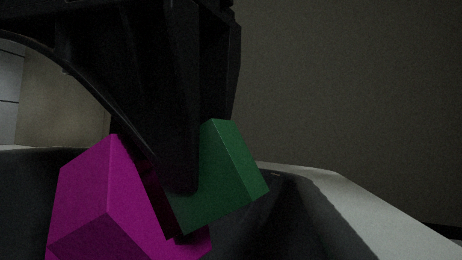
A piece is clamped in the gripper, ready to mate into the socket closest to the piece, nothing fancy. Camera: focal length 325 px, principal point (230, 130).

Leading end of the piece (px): (180, 191)
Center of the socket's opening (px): (165, 195)
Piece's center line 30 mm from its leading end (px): (231, 162)
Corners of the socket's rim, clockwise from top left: (133, 161), (165, 158), (195, 226), (166, 241)
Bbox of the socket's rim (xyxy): [133, 158, 195, 241]
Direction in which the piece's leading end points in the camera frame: [-0.81, 0.49, 0.32]
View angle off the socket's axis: 56°
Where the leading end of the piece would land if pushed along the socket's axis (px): (168, 197)
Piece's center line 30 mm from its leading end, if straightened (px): (231, 163)

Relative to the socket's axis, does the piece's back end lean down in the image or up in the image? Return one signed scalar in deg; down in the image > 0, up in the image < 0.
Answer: 0

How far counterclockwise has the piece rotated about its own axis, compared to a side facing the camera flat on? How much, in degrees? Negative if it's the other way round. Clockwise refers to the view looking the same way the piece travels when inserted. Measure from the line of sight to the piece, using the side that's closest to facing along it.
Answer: -6

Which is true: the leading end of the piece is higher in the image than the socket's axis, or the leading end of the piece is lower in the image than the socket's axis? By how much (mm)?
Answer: Lower, 1.6 mm
